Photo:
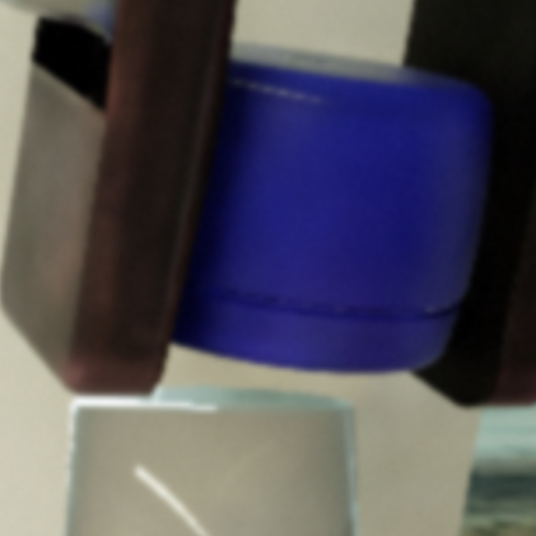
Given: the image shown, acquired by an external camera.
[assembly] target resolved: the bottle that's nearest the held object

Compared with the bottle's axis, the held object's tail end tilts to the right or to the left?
Right
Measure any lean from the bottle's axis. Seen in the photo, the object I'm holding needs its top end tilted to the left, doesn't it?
Yes
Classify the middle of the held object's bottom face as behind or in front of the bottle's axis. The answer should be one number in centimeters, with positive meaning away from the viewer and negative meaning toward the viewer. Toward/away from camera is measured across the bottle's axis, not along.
0.22
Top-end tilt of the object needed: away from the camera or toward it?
The top end needs tilting 8° away from the camera.
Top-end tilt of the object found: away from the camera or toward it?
The top end is tilted 8° toward the camera.
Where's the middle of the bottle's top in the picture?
[214, 402]
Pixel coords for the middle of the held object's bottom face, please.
[270, 326]
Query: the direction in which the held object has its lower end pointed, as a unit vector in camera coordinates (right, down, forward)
[-0.14, 0.96, 0.24]
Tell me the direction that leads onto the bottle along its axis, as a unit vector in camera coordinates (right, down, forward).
[-0.02, 0.99, 0.10]
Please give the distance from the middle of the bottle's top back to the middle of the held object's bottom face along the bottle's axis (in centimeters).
0.61
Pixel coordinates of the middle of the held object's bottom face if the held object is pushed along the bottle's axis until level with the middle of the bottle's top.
[268, 400]
